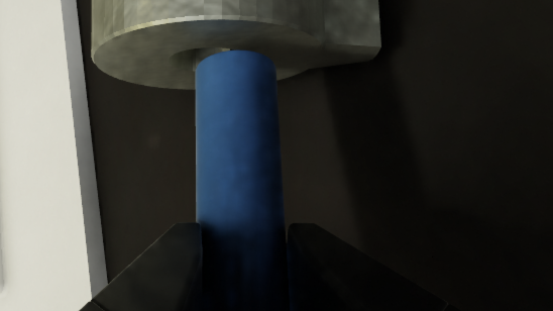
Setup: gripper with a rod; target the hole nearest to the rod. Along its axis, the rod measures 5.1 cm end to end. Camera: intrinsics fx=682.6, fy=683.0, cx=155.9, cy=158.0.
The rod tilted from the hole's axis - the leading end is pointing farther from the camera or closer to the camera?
farther
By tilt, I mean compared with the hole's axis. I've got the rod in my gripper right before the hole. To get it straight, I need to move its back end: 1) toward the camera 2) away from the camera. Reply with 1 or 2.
2
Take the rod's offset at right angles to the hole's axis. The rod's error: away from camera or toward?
Toward the camera.
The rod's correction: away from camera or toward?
Away from the camera.
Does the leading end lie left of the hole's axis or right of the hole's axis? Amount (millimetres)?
5.2 mm right
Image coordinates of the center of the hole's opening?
(207, 60)
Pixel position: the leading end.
(235, 65)
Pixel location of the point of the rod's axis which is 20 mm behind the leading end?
(238, 168)
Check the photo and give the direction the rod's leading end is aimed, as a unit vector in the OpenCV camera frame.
[0.01, -0.93, 0.37]
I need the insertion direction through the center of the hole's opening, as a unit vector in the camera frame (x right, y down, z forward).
[-0.01, -0.99, 0.16]
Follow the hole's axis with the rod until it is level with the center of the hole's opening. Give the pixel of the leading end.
(234, 47)
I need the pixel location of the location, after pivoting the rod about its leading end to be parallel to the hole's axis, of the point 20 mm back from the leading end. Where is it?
(238, 174)
